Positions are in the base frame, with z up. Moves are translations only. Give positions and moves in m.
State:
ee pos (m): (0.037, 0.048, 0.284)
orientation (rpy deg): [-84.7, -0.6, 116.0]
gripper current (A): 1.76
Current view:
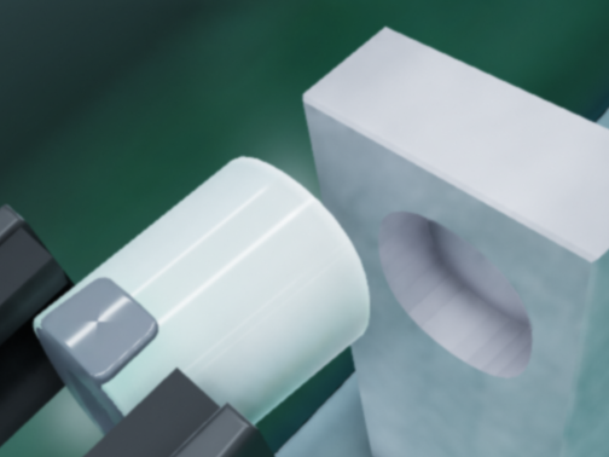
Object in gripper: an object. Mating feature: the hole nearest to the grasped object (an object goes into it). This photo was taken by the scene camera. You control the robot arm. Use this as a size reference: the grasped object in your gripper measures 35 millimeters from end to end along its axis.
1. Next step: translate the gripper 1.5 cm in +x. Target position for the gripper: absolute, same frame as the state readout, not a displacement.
(0.052, 0.048, 0.284)
